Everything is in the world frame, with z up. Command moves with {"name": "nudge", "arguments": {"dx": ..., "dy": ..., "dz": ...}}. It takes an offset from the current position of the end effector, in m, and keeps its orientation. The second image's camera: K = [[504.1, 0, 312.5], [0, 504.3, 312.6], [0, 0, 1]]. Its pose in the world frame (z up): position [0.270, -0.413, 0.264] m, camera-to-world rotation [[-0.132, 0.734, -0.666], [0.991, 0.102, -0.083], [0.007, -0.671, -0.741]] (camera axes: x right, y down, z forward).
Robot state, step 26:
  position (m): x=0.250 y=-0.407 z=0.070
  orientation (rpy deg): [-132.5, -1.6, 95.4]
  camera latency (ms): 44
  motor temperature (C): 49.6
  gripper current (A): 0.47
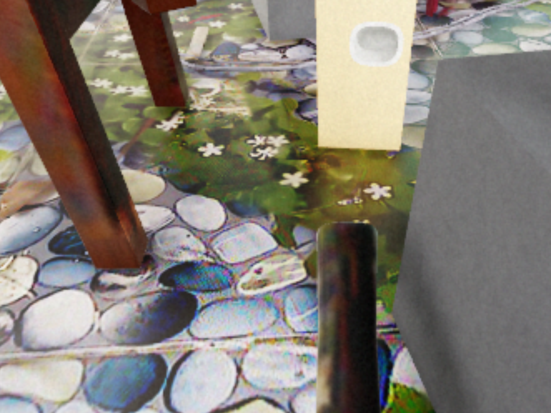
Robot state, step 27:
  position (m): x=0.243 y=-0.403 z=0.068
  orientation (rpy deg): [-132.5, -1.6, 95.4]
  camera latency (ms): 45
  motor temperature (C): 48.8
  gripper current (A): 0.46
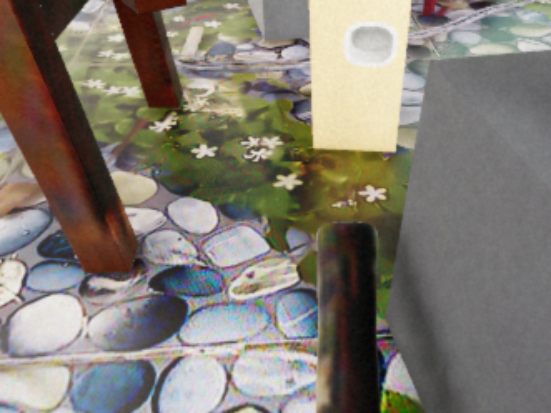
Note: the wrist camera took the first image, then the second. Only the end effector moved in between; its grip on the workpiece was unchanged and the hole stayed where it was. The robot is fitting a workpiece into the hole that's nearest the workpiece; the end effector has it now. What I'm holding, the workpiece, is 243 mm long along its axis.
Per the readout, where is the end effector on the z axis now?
0.068 m
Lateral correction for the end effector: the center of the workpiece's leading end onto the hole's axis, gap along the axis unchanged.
{"name": "nudge", "arguments": {"dx": 0.000, "dy": -0.001, "dz": 0.014}}
